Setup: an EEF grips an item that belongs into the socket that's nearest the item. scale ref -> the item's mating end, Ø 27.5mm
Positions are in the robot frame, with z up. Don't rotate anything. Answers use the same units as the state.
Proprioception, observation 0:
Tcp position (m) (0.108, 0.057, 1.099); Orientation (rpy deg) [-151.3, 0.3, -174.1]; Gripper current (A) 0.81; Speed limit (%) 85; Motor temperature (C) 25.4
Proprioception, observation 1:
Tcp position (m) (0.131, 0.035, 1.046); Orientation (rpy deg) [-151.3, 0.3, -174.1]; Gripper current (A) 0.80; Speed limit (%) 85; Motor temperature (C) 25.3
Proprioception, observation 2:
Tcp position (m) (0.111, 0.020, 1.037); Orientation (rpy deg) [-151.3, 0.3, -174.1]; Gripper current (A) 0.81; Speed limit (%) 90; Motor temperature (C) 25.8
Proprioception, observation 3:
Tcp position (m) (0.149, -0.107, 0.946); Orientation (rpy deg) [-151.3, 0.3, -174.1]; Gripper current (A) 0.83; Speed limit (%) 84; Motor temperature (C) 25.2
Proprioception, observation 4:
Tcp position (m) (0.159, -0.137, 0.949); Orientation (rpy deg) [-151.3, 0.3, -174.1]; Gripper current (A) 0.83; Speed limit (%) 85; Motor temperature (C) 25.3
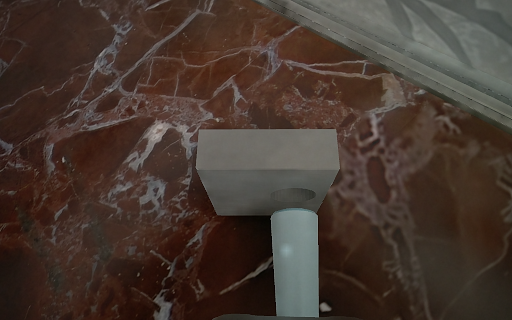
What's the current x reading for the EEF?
0.159
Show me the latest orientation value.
[-151.3, 0.3, -174.1]
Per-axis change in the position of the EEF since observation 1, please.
(0.028, -0.172, -0.097)
